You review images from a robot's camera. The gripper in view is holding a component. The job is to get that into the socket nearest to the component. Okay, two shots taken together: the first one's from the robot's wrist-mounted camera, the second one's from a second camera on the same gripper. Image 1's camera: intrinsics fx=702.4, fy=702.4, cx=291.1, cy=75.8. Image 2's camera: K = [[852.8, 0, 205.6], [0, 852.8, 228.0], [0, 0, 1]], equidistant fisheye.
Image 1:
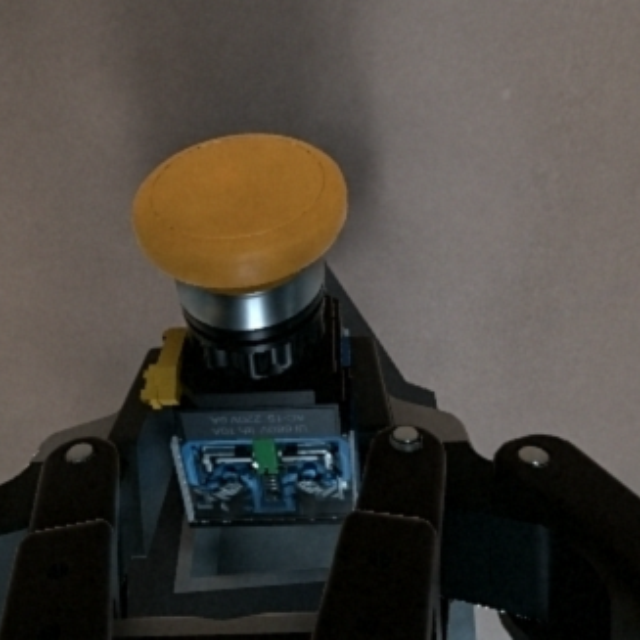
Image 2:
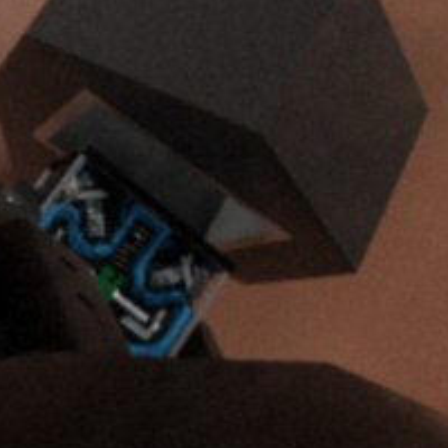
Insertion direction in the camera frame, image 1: [0.16, 0.86, 0.49]
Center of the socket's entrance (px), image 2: [153, 182]
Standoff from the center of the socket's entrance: 5.5 mm
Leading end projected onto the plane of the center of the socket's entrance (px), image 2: [152, 187]
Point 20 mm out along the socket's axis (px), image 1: [270, 437]

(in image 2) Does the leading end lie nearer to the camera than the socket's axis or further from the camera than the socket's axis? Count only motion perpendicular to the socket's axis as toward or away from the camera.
Further

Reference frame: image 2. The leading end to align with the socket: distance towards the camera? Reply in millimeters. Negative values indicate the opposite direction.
3.1
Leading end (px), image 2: [139, 210]
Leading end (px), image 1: [278, 464]
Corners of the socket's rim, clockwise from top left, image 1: [206, 431], [369, 415], [384, 562], [189, 578]
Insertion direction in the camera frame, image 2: [0.45, -0.83, 0.32]
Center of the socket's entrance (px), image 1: [286, 490]

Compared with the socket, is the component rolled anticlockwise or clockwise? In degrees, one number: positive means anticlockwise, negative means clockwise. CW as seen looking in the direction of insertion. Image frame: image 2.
-1

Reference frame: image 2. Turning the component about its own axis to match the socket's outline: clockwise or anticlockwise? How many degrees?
Anticlockwise, 1°
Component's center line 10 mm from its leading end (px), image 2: [110, 251]
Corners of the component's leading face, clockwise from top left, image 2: [51, 161], [88, 143], [236, 265], [180, 265]

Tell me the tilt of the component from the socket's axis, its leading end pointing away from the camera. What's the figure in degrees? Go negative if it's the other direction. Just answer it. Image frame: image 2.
-3

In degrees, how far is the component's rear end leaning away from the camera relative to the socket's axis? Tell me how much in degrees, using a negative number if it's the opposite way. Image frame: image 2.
3
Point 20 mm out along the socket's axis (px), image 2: [103, 269]
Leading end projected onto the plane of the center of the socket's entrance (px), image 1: [282, 478]

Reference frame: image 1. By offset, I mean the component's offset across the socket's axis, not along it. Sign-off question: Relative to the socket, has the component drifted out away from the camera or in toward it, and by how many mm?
Out away from the camera, 3.1 mm

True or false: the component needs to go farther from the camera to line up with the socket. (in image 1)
False
